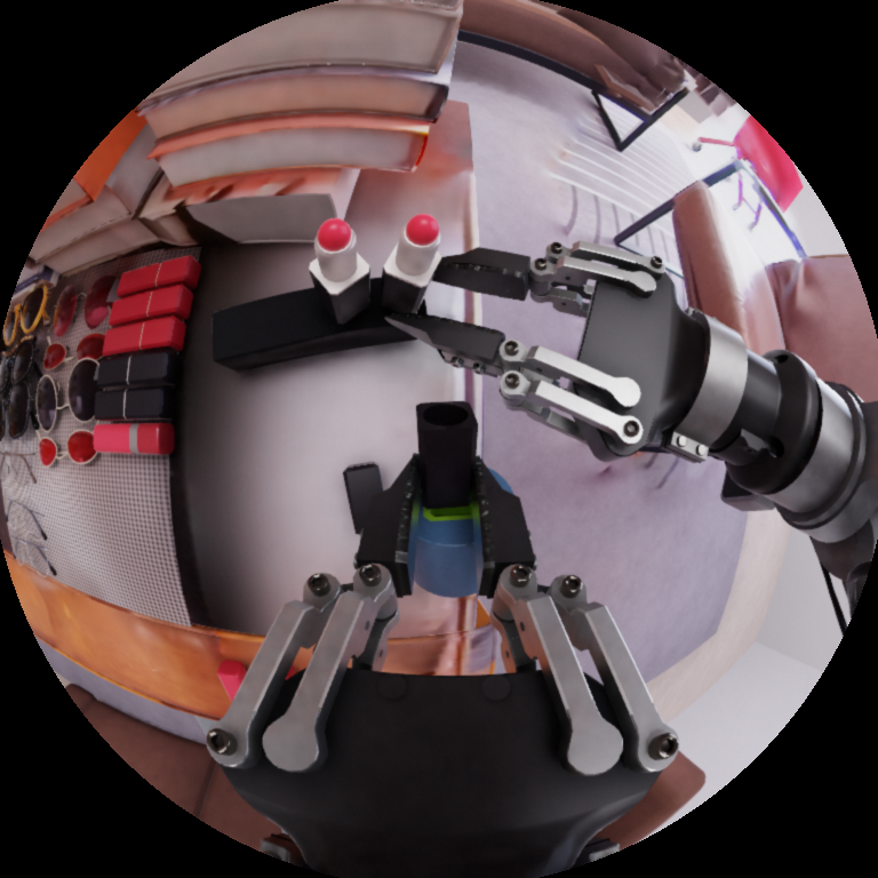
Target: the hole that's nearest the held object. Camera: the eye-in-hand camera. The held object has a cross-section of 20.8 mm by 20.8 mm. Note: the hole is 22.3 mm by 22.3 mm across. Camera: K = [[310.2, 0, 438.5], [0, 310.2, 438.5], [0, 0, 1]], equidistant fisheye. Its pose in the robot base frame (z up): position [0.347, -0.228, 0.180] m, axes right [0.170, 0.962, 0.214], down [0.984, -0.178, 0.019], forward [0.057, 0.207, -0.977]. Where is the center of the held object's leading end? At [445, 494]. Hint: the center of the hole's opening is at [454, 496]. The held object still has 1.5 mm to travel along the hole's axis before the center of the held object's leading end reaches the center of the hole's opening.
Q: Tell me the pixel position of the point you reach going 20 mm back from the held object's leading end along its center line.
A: [445, 456]
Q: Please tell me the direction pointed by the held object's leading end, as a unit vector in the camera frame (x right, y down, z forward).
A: [0.01, 0.84, 0.54]
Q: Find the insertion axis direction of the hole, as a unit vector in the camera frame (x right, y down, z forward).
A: [0.03, 0.83, 0.56]
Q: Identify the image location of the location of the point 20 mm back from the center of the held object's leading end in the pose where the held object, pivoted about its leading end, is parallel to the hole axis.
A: [444, 457]
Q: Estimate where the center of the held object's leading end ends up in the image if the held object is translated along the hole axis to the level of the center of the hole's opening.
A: [445, 496]
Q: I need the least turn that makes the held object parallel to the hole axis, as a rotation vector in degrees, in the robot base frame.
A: [1, 1, 1]
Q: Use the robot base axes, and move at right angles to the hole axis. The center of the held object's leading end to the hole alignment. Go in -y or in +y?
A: +y
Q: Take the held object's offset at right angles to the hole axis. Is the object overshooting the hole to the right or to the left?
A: left
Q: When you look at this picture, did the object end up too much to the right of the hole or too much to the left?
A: left
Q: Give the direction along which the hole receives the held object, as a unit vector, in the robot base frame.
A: [0.85, 0.00, -0.52]
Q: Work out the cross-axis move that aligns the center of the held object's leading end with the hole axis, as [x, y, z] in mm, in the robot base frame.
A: [0.7, 3.6, 1.2]
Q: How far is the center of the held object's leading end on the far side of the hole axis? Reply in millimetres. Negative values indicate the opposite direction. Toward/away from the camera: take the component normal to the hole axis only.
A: +0.3
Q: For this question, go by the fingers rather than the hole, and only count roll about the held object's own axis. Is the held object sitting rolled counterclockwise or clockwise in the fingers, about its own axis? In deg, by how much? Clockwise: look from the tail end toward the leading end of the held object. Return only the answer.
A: 7° counterclockwise
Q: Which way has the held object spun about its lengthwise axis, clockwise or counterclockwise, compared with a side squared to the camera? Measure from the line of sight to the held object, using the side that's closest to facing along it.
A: Counterclockwise
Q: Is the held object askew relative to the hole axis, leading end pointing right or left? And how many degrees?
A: 1° left
